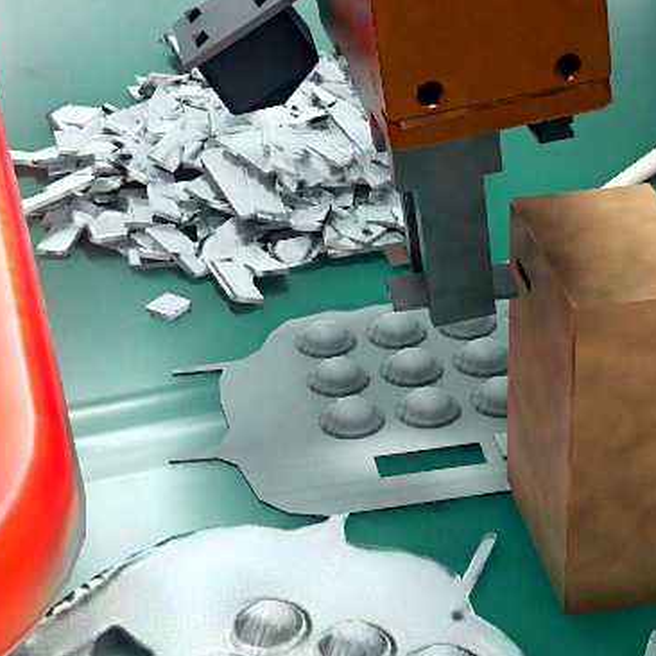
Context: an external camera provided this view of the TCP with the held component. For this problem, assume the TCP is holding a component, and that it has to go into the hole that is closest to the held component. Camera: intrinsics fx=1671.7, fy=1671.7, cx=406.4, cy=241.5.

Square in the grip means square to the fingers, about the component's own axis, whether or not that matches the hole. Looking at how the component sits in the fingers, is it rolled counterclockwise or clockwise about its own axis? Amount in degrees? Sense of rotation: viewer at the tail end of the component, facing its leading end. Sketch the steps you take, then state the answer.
Across its leading end, its midline runs from (508, 264) to (519, 296)
Square in the fingers, that would run from (507, 269) to (519, 290)
So it's rolled about 17° clockwise
Final answer: 17° clockwise
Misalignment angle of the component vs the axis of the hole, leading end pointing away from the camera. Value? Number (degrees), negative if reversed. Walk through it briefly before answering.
If it were straight, the component would be seen about 77° from end-on
It's seen about 76° from end-on
Its tail end leans 77 - 76 = 1° closer to the camera, so its leading end points farther from the camera
Final answer: 1
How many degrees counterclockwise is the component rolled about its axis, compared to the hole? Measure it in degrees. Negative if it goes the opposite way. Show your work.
Across its leading end, its midline runs from (508, 264) to (519, 296)
Matched to the hole, that would run from (507, 269) to (519, 290)
So it's rolled about 16° clockwise
Final answer: -16
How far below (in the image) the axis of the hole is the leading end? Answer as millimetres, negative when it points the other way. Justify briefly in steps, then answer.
Leading end at (513, 280), hole at (523, 275)
Gap along the axis ≈ 2.6 mm
Pushed straight in, it lands at (523, 278)
Its miss has a component of 3.9 px down in the image
Scale that way ≈ 3.96 px/mm
Offset = 3.9 / 3.96 = 1.0 mm
Final answer: 1.0
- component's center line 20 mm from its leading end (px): (436, 289)
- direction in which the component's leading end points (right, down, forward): [0.98, -0.11, 0.18]
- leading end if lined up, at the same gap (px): (513, 276)
